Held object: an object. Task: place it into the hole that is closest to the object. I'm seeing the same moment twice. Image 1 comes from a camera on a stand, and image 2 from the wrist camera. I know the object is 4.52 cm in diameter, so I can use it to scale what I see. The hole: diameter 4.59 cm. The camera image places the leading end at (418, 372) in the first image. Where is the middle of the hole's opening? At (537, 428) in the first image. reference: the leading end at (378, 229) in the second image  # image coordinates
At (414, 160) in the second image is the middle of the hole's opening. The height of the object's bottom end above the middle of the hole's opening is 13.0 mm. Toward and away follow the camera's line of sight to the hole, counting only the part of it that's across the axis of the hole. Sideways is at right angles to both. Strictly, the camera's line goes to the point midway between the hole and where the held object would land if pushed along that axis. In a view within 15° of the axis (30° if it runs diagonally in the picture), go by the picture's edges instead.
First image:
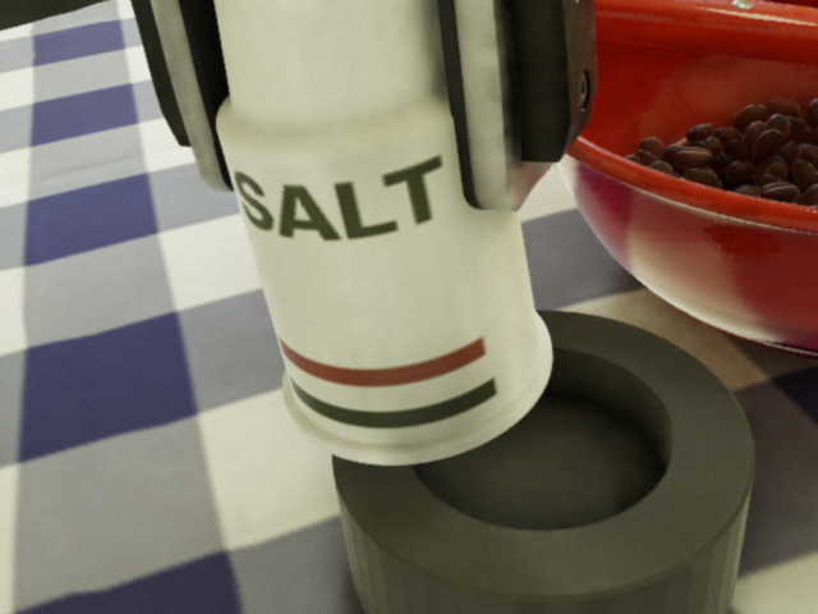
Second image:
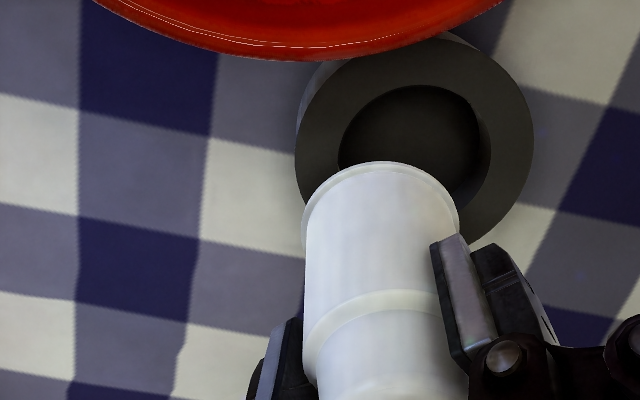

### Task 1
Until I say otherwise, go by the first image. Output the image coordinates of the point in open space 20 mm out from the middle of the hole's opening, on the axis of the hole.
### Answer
(535, 336)
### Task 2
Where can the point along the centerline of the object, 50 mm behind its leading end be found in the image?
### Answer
(355, 97)
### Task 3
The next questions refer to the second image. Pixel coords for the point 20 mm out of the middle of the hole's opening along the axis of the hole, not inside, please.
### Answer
(427, 188)
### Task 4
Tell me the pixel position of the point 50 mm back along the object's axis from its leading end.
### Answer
(395, 358)
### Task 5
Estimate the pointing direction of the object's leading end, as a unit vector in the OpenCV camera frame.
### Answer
[0.02, -0.50, 0.86]
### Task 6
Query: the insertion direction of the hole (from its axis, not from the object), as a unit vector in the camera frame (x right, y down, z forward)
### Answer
[-0.02, -0.43, 0.90]
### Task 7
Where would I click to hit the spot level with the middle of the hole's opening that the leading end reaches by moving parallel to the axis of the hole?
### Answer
(374, 209)
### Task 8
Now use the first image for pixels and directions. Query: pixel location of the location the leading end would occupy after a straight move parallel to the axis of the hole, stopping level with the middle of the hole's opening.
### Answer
(424, 429)
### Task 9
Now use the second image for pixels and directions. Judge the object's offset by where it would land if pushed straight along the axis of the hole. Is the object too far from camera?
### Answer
Yes
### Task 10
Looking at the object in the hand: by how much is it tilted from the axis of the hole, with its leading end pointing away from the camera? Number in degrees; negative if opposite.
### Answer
-4
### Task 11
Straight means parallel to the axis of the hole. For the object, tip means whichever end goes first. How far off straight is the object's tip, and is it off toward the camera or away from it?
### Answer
4°, toward the camera
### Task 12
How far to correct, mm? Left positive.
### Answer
-16 mm
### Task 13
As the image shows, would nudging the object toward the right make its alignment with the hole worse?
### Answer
No
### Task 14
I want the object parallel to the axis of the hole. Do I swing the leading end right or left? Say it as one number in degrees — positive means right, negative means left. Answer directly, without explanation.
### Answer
-4
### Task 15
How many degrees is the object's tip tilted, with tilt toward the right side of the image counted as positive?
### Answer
4°
